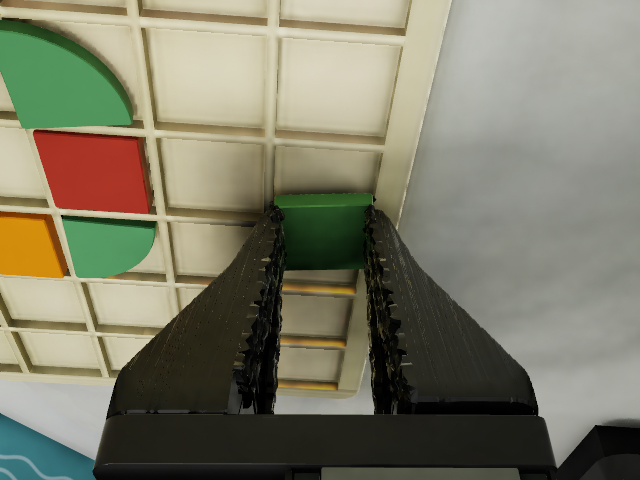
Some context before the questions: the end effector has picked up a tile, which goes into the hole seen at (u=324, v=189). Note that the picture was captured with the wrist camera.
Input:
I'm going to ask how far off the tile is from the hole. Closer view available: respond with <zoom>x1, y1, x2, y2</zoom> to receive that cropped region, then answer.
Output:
<zoom>220, 70, 460, 310</zoom>
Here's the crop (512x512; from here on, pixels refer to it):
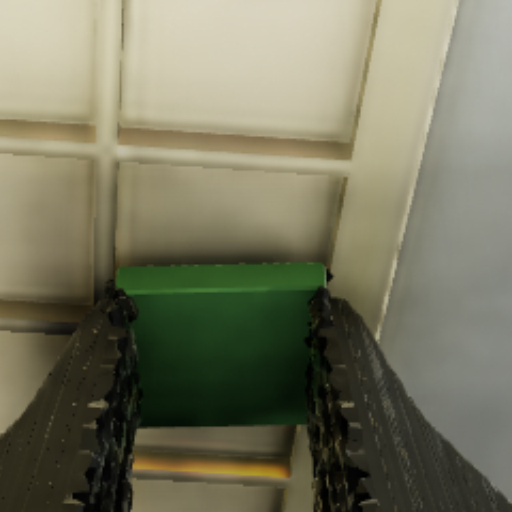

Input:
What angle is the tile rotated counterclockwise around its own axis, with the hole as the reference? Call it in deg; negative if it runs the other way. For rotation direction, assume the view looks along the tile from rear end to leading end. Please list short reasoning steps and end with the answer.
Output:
Across its leading end, its midline runs from (124, 338) to (322, 333)
Matched to the hole, that would run from (124, 330) to (321, 341)
So it's rolled about 6° counterclockwise
Answer: 6

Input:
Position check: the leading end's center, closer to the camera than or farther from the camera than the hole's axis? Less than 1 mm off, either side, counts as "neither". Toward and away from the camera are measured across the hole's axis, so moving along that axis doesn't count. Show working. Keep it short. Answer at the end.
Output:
Leading end at (223, 335), hole at (223, 255)
Gap along the axis ≈ 1.4 mm
Pushed straight in, it lands at (223, 328)
Its miss has a component of 73.0 px farther from the camera
Scale that way ≈ 5.64 px/mm
Offset = 73.0 / 5.64 = 12.9 mm
Answer: farther
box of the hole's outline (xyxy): [110, 159, 349, 340]
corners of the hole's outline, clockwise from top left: (114, 159), (349, 176), (318, 340), (110, 325)
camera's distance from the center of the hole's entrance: 17.1 cm
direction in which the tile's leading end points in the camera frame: [0.00, -0.73, 0.68]
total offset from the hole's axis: 12.9 mm
